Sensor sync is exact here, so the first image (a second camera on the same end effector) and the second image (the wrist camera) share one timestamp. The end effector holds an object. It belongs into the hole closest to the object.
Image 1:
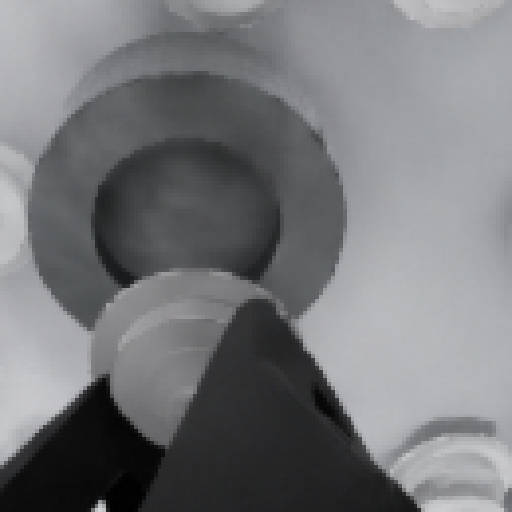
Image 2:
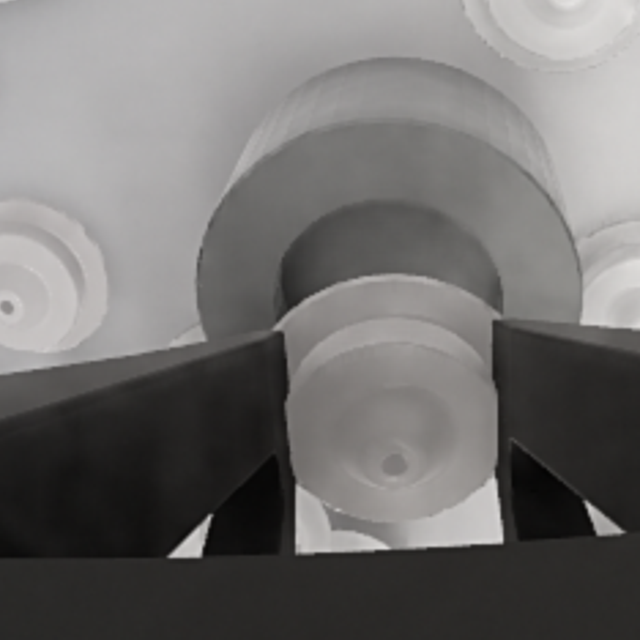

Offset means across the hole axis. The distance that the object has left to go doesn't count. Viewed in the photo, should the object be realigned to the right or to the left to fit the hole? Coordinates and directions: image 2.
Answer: Left
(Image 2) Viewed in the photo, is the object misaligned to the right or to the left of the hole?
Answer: Right
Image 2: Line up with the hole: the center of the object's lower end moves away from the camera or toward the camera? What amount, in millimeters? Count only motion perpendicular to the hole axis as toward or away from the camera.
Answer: Away, 6.3 mm
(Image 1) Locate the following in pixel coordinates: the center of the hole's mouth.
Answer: (186, 227)
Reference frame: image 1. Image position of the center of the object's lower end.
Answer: (196, 358)
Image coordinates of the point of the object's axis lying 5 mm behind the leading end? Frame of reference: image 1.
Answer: (194, 378)
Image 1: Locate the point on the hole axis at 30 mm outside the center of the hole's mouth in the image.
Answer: (185, 316)
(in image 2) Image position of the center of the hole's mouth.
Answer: (387, 306)
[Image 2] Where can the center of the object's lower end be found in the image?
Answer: (392, 396)
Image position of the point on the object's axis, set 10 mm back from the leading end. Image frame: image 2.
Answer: (394, 455)
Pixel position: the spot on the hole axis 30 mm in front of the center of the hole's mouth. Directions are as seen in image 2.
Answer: (374, 444)
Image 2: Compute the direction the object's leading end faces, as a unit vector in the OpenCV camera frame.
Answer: [-0.03, -0.48, 0.88]
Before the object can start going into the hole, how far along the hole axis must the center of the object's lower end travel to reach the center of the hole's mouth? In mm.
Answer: 30.1 mm
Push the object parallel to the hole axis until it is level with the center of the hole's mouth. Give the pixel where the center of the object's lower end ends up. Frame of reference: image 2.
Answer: (402, 263)
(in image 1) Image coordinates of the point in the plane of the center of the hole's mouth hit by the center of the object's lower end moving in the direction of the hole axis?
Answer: (195, 262)
